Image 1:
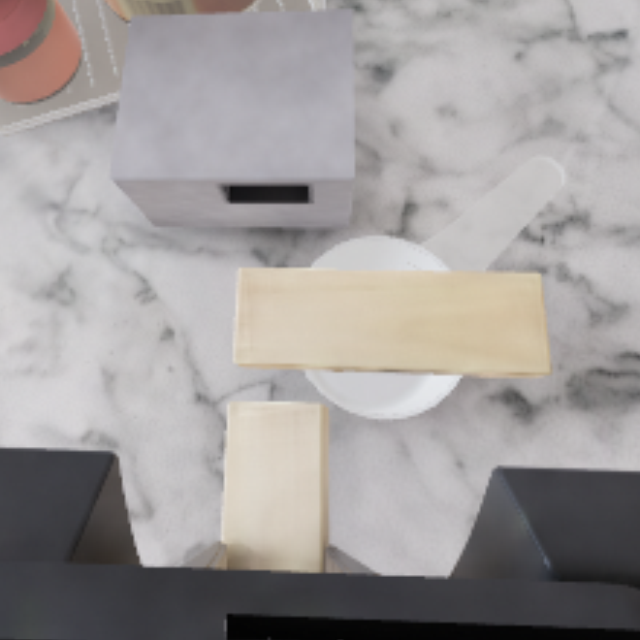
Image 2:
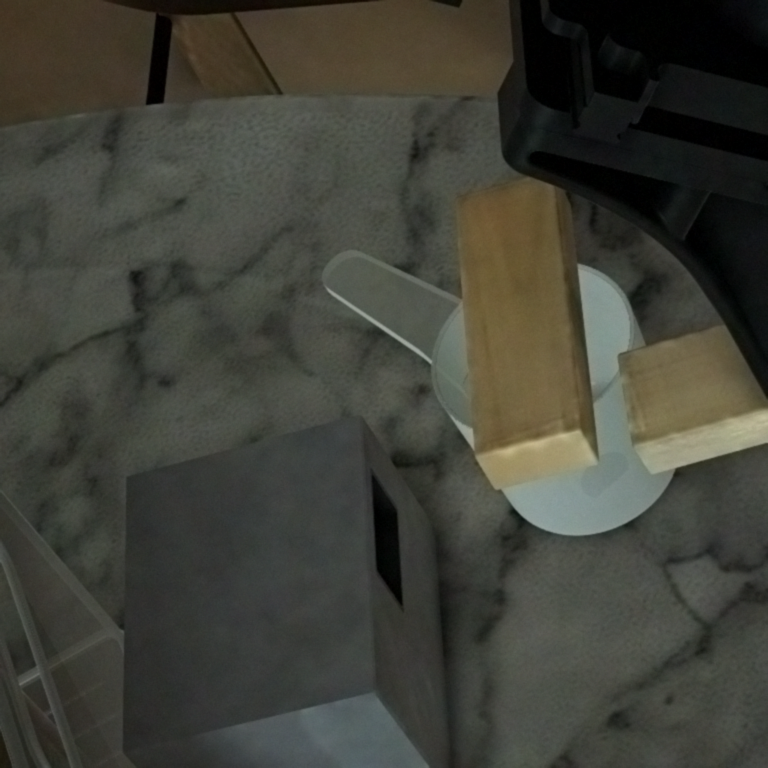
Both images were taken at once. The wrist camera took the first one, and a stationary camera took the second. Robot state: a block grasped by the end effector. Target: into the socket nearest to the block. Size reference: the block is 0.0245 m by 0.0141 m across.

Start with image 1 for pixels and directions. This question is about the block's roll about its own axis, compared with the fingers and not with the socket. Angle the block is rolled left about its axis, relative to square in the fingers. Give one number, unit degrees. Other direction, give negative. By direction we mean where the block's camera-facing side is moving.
12

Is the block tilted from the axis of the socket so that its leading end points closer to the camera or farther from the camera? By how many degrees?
1 deg farther

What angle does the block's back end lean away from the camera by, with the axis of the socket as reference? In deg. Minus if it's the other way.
-1

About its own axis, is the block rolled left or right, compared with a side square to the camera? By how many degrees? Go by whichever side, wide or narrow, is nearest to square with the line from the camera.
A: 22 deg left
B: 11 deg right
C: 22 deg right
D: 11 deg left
D

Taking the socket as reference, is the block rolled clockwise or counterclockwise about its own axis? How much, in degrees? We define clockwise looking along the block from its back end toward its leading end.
6 deg counterclockwise

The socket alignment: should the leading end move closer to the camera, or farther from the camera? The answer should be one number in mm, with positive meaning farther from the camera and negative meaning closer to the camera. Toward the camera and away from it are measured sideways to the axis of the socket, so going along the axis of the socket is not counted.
14

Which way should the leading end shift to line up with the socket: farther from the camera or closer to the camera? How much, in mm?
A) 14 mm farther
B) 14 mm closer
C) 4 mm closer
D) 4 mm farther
A

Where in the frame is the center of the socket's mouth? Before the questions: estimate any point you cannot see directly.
(266, 194)

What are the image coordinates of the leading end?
(279, 403)

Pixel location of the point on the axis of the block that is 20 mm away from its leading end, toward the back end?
(277, 487)

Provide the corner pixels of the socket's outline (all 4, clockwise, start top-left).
(220, 184), (308, 184), (309, 202), (228, 202)

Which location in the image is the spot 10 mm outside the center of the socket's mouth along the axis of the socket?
(265, 224)

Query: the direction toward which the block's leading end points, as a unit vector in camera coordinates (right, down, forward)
[0.03, -0.93, 0.35]

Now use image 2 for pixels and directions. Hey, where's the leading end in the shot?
(633, 414)

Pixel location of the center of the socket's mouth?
(387, 539)

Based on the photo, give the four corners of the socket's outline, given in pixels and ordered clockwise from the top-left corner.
(371, 472), (396, 510), (402, 607), (376, 570)

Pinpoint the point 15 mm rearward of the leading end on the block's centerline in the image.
(698, 396)

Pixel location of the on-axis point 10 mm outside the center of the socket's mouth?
(428, 529)

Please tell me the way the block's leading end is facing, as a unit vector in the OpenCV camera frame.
[-0.92, 0.27, 0.26]

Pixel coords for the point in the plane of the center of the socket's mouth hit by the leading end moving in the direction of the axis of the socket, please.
(365, 484)

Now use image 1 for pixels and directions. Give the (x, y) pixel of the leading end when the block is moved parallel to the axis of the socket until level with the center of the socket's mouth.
(285, 178)

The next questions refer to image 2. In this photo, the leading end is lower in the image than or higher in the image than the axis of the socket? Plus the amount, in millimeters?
13 mm higher

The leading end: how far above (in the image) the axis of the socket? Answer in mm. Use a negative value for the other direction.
13

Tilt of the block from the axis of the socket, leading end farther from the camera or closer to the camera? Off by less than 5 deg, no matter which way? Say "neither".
neither
